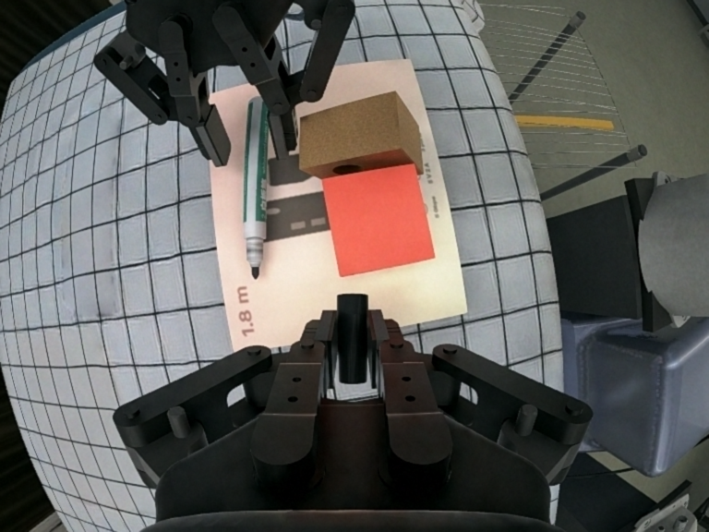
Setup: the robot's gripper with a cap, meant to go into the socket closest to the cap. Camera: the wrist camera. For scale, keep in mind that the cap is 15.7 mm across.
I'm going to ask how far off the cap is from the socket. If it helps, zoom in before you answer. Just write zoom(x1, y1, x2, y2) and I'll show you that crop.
zoom(100, 0, 500, 400)
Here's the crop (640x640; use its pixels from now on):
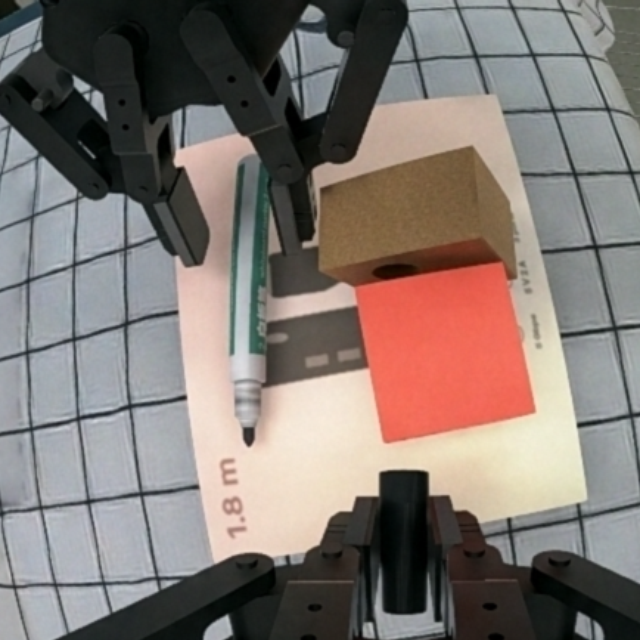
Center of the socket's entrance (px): [396, 272]
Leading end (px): [403, 472]
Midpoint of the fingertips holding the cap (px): [403, 535]
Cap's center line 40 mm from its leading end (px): [404, 601]
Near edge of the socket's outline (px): [396, 263]
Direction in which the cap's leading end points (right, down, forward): [-0.01, -0.98, 0.21]
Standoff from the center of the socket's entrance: 0.0679 m
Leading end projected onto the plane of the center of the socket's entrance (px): [396, 262]

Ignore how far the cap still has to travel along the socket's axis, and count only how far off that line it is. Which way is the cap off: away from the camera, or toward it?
toward

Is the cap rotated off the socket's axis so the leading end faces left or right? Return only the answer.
Right

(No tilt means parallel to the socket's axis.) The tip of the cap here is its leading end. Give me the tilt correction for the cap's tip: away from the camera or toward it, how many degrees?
Toward the camera, 10°
